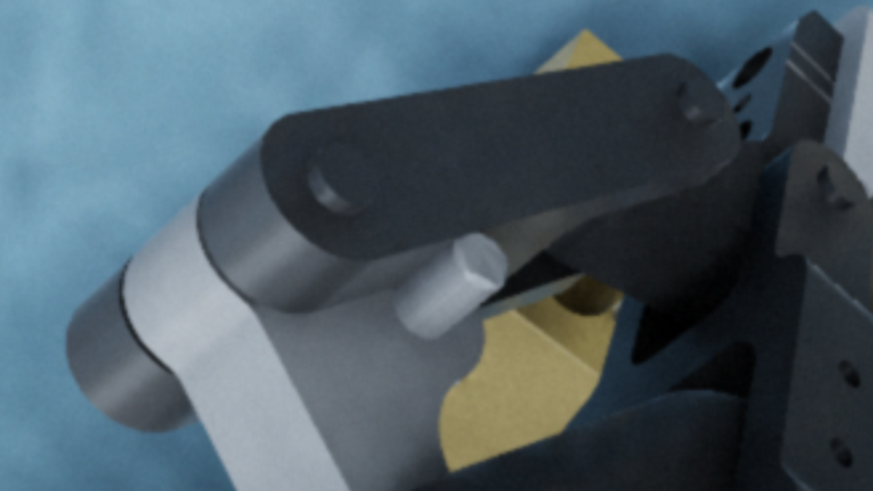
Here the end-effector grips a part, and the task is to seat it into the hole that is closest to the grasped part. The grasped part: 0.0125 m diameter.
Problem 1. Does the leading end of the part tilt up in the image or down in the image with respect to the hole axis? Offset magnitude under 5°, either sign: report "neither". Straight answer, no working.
neither
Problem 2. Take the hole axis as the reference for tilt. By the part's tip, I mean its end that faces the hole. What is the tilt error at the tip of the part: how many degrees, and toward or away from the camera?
11.2° toward the camera
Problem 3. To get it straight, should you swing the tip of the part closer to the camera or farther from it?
farther
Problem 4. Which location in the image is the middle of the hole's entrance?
(577, 270)
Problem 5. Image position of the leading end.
(624, 319)
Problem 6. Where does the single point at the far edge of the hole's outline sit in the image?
(605, 251)
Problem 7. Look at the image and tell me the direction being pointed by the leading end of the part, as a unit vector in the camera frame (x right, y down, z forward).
[-0.71, 0.61, 0.34]
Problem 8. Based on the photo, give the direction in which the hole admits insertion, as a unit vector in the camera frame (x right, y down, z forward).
[-0.66, 0.54, 0.52]
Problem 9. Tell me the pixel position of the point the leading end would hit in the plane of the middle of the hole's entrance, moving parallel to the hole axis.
(616, 325)
